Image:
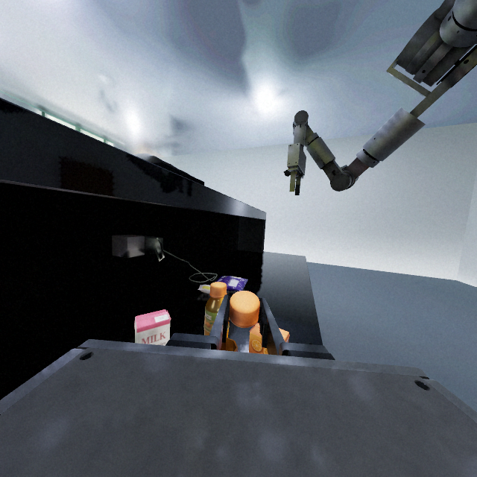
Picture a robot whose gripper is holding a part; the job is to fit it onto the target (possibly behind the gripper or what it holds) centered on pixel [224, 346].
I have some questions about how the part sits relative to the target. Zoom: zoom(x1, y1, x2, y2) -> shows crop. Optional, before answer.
zoom(180, 270, 280, 370)
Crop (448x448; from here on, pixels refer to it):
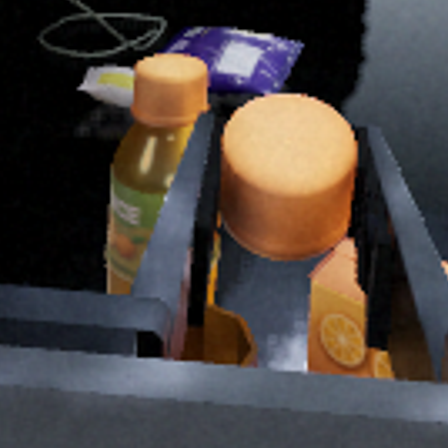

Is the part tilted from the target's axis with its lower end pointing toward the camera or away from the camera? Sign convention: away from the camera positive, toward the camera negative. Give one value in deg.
18.7
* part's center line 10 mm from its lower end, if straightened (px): [287, 159]
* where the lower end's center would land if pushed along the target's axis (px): [279, 294]

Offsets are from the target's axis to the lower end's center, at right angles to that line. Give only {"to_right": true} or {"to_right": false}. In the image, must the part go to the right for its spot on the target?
{"to_right": false}
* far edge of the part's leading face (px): [285, 149]
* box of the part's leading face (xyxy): [218, 149, 352, 261]
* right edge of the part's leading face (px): [352, 204]
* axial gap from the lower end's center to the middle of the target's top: 23.0 mm

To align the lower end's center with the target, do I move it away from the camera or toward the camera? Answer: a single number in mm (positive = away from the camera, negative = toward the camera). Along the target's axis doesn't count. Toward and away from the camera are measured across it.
-16.7

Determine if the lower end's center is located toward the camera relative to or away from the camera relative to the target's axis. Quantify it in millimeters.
16.7 mm away
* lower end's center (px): [285, 200]
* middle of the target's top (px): [197, 342]
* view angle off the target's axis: 51.3 degrees
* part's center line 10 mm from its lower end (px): [287, 168]
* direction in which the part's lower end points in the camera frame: [-0.04, 0.91, 0.41]
